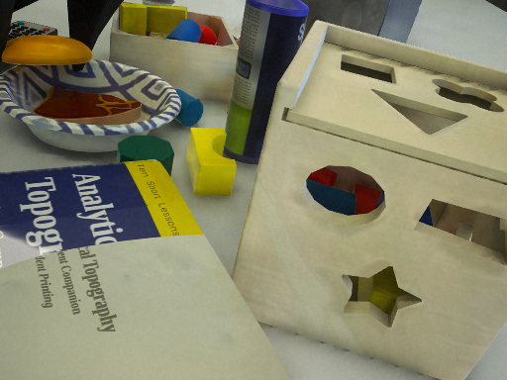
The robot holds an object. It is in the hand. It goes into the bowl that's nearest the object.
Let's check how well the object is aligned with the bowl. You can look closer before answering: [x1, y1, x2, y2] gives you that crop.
[0, 0, 280, 280]
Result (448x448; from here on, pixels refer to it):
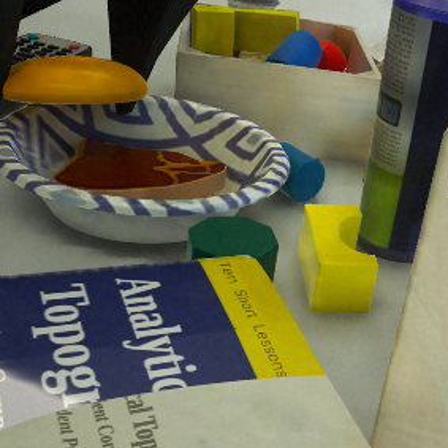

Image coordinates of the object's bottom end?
(74, 98)

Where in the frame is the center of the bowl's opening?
(147, 142)

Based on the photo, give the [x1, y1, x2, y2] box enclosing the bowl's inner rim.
[9, 96, 273, 199]

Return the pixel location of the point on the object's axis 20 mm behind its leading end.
(70, 58)

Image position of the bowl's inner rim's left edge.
(7, 133)

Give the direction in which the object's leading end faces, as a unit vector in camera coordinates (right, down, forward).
[-0.04, 0.94, 0.35]

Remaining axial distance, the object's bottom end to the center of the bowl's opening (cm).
1.22 cm

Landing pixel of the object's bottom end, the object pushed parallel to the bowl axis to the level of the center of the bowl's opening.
(75, 120)

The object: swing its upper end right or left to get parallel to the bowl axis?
Right

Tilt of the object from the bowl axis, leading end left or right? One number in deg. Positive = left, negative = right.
-4.1

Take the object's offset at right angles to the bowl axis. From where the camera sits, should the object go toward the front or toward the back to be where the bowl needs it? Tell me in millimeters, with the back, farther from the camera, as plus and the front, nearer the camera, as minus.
-24.3 mm

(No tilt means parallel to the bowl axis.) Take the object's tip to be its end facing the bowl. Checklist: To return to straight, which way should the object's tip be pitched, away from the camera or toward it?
The tip should be pitched 14.8° away from the camera.
